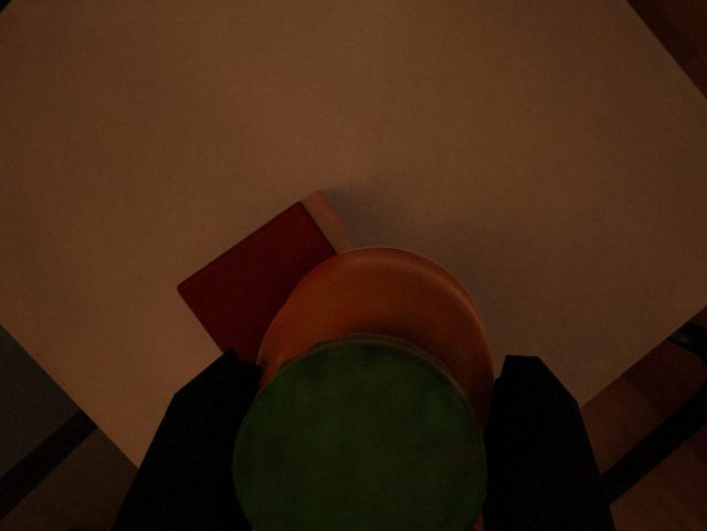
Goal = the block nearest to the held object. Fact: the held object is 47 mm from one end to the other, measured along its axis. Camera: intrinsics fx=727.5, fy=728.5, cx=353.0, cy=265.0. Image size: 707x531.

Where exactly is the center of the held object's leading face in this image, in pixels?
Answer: (380, 345)
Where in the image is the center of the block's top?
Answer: (330, 378)
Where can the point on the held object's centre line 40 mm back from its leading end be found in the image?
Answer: (361, 464)
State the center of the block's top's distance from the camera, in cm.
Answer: 13.6 cm
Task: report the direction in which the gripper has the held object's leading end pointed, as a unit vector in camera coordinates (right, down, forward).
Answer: [0.09, -0.26, 0.96]
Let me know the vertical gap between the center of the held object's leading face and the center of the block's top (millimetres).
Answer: 3.5 mm
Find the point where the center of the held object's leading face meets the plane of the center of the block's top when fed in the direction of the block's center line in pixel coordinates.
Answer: (381, 340)
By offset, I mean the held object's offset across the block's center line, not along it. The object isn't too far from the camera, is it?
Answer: No, it isn't.
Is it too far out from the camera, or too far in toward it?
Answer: Too far in toward the camera, 9.3 mm.
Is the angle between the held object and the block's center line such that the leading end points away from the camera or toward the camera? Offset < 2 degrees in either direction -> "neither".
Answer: Toward
